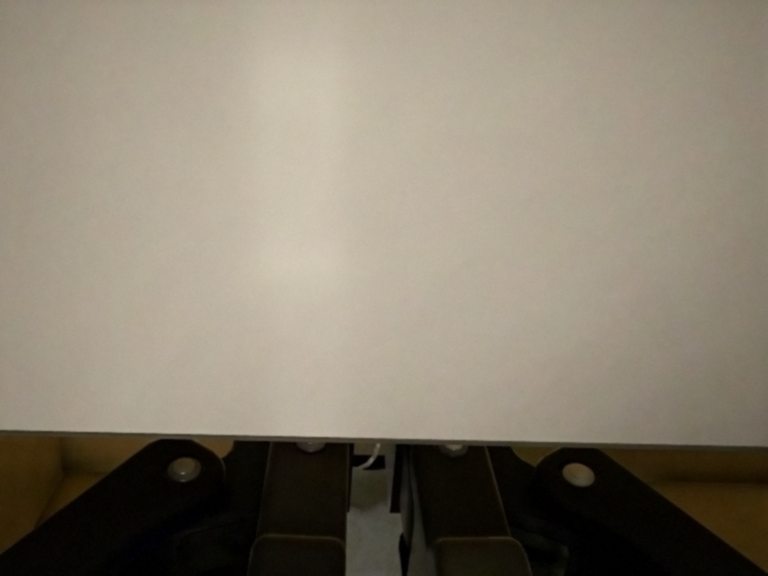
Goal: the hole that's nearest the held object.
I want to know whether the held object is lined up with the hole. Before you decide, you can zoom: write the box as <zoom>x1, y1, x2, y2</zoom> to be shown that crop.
<zoom>300, 420, 420, 540</zoom>
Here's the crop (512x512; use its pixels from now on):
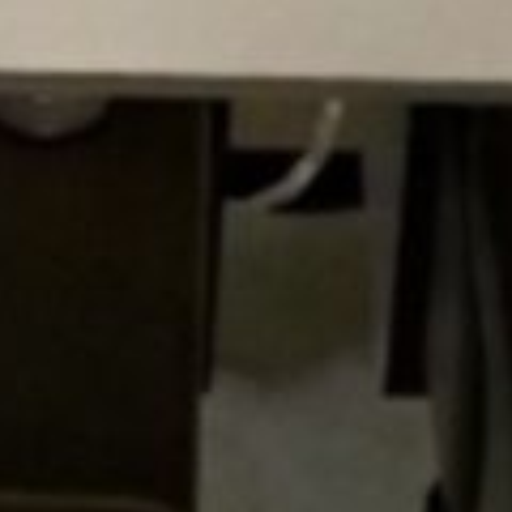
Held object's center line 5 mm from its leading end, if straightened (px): (251, 133)

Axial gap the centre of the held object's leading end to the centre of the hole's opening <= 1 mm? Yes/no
Yes
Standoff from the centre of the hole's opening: 0.5 mm
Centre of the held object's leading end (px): (245, 218)

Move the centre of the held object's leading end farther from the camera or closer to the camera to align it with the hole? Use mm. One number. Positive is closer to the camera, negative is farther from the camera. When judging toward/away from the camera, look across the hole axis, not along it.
-4.2

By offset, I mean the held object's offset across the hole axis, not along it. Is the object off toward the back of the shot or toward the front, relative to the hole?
Toward the front
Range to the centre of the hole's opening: 18.6 cm
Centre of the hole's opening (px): (246, 180)

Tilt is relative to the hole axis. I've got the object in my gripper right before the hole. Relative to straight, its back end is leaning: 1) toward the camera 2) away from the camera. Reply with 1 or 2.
2

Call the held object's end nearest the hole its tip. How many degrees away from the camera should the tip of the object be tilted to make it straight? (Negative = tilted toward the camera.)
8°
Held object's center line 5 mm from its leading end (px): (251, 127)
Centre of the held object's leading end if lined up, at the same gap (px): (246, 171)
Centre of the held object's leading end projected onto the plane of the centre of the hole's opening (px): (244, 227)
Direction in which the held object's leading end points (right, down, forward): [-0.07, 0.97, 0.24]
